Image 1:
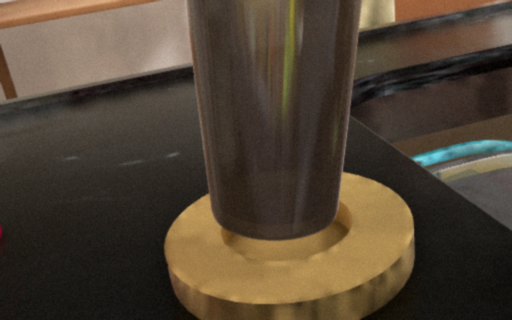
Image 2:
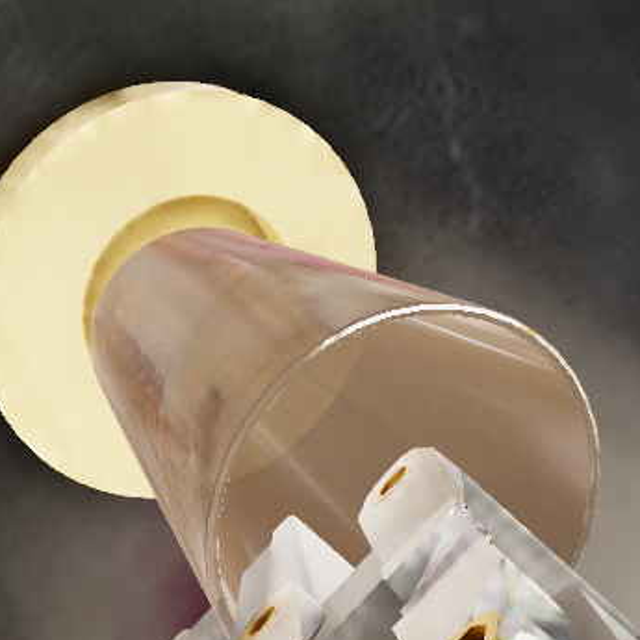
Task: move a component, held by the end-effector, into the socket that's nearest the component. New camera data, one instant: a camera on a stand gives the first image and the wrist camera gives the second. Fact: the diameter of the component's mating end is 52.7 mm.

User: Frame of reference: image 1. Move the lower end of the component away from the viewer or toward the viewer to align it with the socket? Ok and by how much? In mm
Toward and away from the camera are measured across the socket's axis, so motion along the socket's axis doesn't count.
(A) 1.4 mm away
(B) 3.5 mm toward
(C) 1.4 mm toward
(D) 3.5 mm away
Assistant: B

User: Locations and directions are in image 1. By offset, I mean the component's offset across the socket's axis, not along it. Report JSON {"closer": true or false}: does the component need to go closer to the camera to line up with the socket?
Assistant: {"closer": true}

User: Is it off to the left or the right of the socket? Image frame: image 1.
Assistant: left

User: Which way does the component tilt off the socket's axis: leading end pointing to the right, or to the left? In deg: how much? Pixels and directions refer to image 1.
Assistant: left, 7°

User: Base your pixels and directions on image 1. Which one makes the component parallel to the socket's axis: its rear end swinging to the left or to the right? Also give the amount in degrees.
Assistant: left, 7°

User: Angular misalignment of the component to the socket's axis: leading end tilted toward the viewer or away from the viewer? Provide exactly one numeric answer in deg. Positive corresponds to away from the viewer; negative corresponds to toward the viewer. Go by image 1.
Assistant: -1
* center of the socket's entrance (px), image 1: (285, 222)
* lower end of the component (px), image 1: (274, 210)
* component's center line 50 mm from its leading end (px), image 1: (273, 93)
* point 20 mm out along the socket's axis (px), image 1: (280, 178)
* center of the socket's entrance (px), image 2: (193, 306)
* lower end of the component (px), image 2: (196, 333)
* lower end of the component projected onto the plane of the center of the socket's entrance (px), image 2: (190, 328)
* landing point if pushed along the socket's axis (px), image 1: (275, 219)

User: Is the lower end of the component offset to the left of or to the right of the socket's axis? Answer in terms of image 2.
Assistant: left

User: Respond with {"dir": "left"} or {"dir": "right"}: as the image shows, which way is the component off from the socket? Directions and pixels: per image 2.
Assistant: {"dir": "left"}
